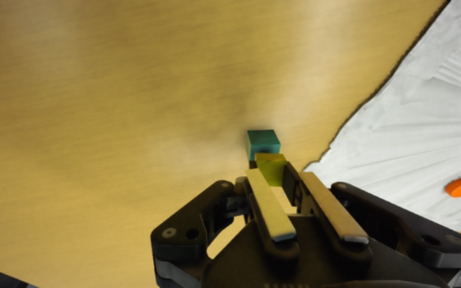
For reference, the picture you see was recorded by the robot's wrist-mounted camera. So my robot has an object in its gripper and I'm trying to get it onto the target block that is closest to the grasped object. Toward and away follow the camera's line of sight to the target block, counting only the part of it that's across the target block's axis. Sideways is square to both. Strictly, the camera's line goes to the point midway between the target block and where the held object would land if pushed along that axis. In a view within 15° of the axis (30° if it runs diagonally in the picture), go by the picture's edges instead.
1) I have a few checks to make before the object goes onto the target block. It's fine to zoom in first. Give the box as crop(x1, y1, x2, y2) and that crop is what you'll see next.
crop(200, 110, 300, 210)
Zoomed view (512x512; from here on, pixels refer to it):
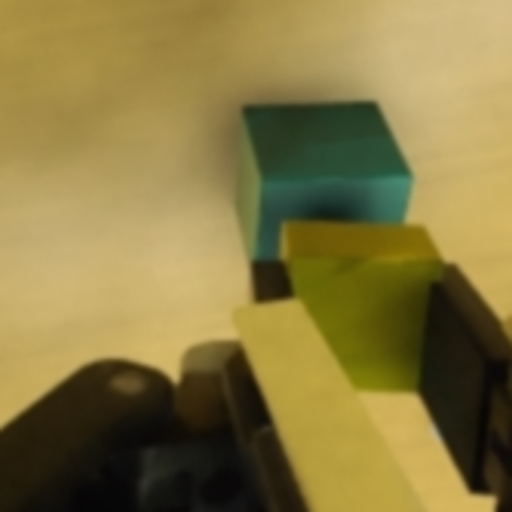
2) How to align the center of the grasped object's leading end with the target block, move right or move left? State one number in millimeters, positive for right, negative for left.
0.2
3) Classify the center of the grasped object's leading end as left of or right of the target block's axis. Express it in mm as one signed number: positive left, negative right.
0.2
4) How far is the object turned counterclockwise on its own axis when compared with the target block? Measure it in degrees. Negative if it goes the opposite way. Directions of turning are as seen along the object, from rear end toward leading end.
-1
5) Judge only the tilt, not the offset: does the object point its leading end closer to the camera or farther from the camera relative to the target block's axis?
Farther
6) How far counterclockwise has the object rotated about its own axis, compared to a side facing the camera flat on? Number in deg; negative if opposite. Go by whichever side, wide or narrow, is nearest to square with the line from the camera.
-20
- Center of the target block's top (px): (330, 235)
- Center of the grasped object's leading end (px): (347, 286)
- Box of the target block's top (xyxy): [251, 175, 416, 290]
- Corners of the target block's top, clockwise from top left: (261, 181), (416, 175), (393, 283), (251, 290)
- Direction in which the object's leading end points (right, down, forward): [0.04, -0.36, 0.93]
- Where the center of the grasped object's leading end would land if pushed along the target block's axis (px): (330, 236)
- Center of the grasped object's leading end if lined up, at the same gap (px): (347, 285)
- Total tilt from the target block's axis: 17°
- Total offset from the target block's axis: 0.3 mm
